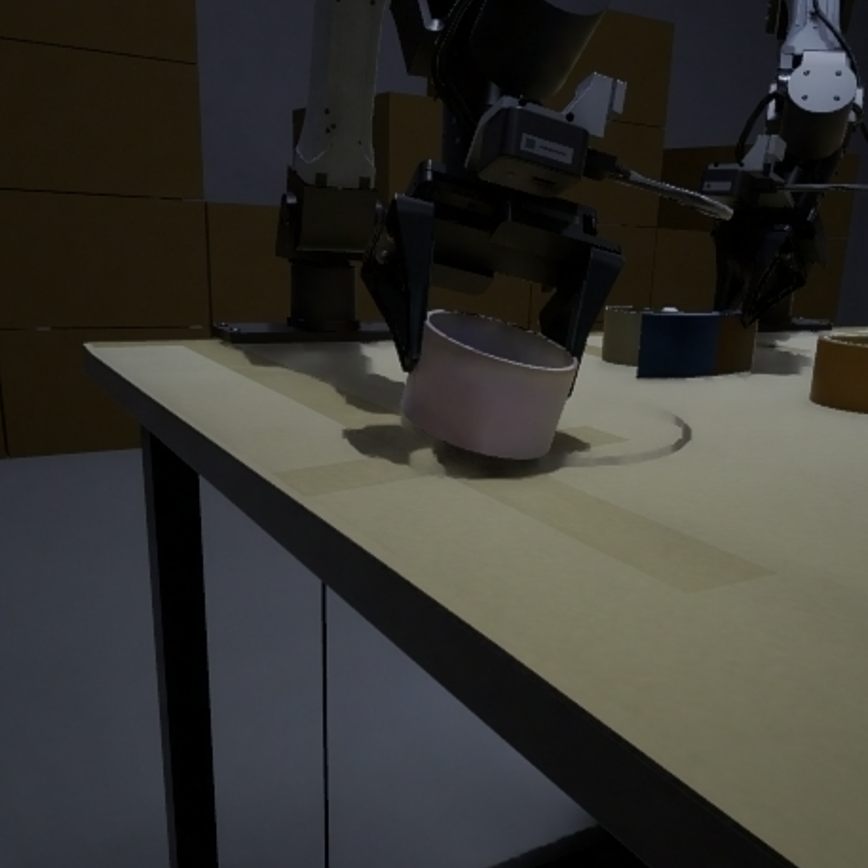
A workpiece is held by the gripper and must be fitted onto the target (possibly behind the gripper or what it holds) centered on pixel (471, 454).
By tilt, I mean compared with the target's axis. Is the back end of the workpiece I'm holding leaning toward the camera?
Yes.
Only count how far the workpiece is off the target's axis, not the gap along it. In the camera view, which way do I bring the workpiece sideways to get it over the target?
To the left
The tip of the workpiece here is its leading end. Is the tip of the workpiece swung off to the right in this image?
No.
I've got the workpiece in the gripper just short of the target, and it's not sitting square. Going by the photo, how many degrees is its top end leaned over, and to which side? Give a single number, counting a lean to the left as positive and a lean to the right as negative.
-14°
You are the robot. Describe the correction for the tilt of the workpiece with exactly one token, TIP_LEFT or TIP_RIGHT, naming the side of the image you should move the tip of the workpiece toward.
TIP_RIGHT
